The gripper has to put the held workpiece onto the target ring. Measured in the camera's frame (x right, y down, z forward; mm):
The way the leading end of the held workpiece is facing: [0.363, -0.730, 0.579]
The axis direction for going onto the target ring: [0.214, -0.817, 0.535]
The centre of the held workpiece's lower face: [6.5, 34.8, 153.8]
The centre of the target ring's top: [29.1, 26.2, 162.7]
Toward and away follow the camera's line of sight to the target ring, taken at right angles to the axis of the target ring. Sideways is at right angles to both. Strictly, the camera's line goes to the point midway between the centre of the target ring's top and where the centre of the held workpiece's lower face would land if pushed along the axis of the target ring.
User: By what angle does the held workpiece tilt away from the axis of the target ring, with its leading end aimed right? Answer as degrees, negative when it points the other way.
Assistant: 9

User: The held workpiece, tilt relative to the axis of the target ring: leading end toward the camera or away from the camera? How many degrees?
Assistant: away, 5°

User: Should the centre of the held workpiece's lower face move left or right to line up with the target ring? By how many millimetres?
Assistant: right, 19.3 mm

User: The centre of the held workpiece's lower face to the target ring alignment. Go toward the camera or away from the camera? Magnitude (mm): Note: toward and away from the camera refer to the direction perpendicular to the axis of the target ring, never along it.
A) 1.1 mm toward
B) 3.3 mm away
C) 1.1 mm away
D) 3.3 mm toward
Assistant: B
